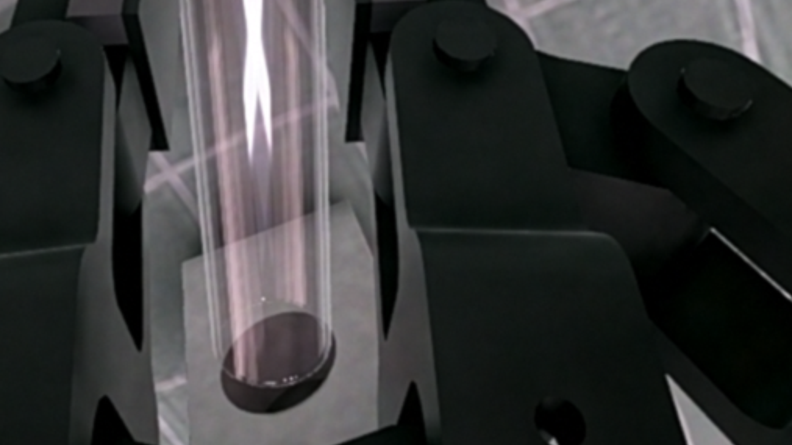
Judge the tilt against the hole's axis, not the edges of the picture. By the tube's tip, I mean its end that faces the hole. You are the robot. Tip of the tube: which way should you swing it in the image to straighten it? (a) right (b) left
a
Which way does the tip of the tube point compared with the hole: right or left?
Left
